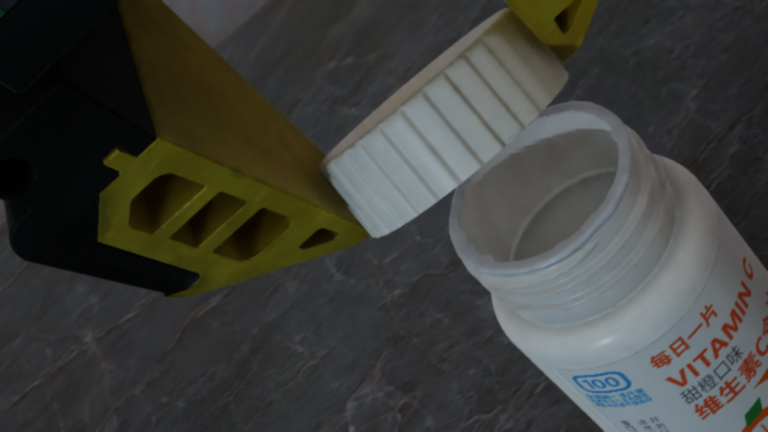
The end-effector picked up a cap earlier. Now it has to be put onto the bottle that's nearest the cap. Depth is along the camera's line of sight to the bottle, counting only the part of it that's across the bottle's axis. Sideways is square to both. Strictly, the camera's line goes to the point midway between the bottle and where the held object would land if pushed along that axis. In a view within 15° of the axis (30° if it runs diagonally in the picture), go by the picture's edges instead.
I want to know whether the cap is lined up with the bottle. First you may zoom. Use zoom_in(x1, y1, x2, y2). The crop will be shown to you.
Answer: zoom_in(210, 0, 640, 430)
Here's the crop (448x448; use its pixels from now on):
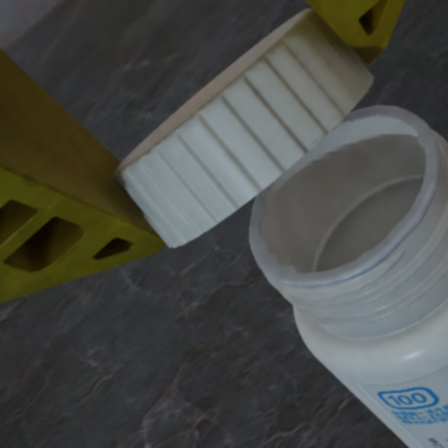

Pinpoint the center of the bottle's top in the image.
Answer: (339, 191)

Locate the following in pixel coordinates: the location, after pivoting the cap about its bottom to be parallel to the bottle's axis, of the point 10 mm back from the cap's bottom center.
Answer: (234, 124)

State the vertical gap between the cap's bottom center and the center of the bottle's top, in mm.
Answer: 13

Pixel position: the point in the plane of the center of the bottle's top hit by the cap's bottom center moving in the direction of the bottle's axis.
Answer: (312, 207)

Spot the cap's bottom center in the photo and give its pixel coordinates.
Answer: (270, 162)

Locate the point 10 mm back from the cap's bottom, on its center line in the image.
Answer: (229, 113)

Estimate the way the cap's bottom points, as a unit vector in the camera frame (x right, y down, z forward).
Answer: [0.64, 0.76, 0.11]

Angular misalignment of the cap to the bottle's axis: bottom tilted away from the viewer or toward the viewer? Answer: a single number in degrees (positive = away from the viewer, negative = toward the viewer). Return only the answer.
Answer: -30

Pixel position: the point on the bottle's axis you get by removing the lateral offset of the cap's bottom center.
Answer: (296, 144)

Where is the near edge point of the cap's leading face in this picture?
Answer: (283, 173)
